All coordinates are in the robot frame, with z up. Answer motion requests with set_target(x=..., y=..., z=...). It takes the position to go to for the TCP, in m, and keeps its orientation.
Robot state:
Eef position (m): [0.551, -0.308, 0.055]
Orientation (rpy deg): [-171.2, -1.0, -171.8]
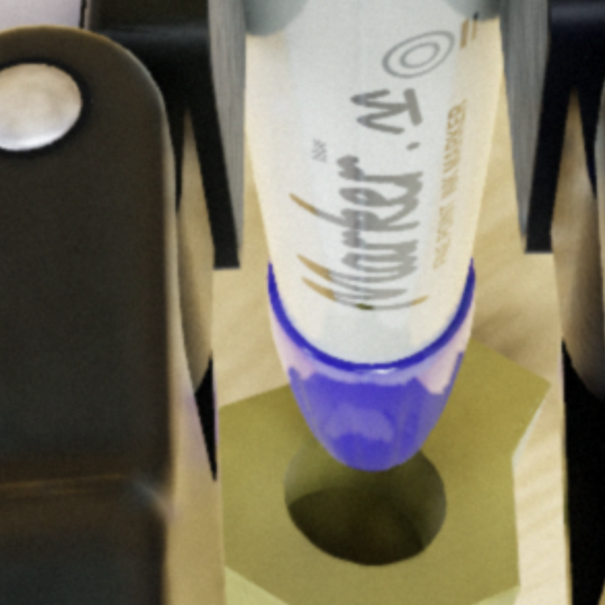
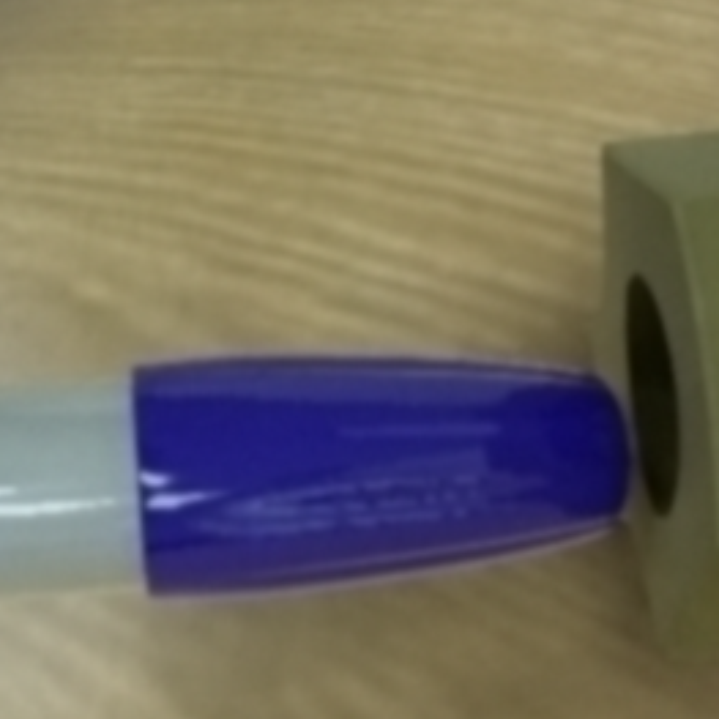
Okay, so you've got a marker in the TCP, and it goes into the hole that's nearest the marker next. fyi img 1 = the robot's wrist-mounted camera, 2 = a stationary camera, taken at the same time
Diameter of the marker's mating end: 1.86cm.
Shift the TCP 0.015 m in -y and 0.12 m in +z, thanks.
set_target(x=0.551, y=-0.323, z=0.175)
